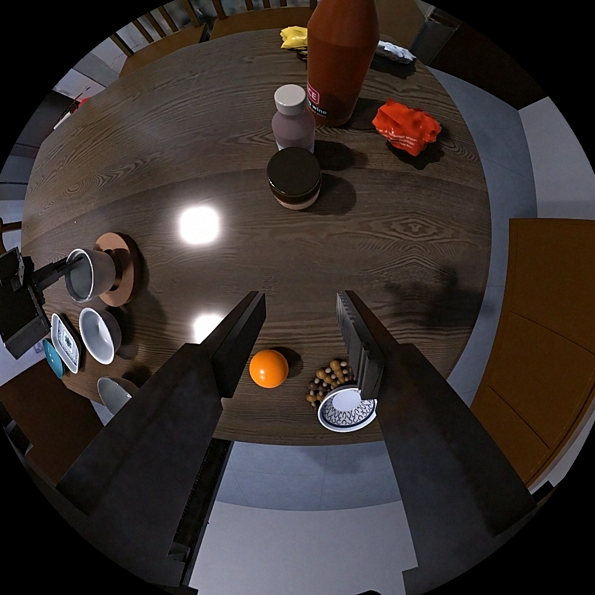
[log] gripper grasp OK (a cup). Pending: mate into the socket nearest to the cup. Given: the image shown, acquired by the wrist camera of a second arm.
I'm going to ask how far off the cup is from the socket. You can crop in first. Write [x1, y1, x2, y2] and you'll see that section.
[50, 210, 150, 310]
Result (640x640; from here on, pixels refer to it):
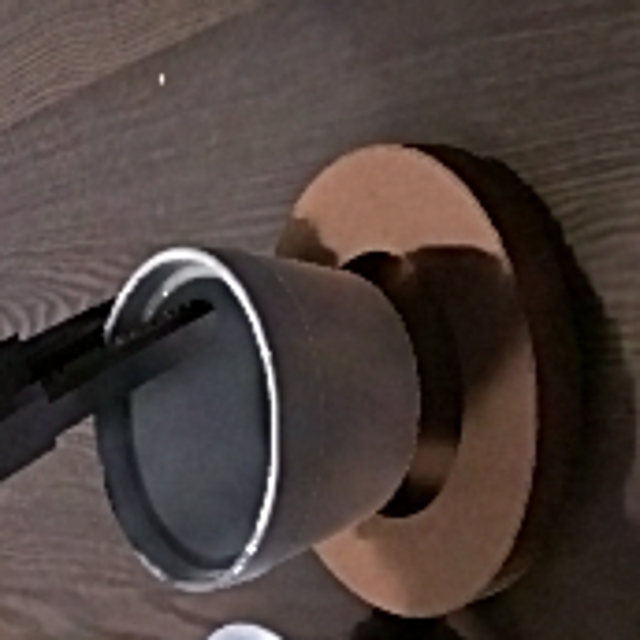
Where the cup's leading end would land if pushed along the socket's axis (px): (372, 390)
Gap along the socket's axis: 13.3 mm
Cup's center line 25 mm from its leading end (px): (282, 405)
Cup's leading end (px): (340, 397)
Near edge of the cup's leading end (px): (421, 380)

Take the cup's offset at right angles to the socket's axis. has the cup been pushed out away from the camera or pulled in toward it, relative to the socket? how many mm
pushed out away from the camera, 4.4 mm

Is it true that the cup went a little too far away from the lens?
Yes

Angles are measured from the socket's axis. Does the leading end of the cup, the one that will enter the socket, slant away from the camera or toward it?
away

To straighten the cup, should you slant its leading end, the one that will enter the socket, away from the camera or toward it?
toward

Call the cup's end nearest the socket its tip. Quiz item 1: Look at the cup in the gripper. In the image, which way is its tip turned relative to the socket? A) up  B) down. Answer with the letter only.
B

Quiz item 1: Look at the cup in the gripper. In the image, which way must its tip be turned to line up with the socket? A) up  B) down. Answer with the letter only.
A
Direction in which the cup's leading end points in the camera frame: [-0.09, -0.18, 0.98]
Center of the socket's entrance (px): (380, 386)
